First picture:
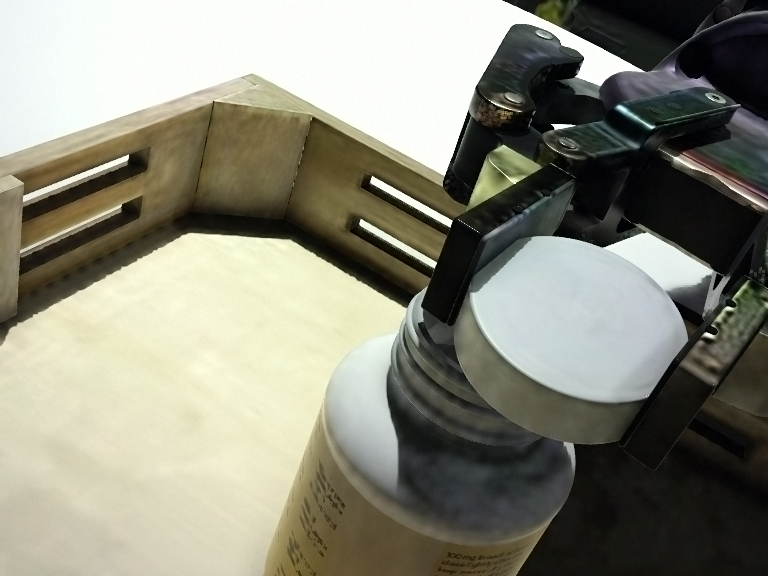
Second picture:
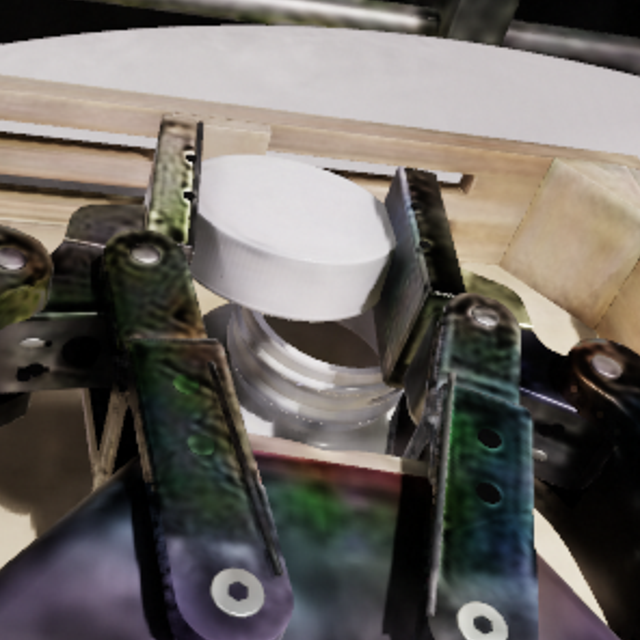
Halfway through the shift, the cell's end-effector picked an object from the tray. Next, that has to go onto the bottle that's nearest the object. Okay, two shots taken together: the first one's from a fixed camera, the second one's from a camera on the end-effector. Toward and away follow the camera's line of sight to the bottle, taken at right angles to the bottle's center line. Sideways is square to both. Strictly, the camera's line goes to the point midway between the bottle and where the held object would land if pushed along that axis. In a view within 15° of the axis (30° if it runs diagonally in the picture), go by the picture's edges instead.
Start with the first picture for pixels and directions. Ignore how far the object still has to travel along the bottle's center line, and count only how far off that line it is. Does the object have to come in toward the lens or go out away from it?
out
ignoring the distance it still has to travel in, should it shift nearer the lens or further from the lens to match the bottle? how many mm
further from the lens, 5.2 mm
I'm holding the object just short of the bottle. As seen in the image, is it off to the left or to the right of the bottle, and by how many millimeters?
To the right, 12.0 mm
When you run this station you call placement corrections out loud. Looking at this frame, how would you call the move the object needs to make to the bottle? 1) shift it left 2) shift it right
1
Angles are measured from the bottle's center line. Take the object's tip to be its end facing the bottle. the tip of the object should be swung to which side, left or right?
left
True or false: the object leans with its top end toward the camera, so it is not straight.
True
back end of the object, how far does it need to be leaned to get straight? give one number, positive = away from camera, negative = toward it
+11.1°
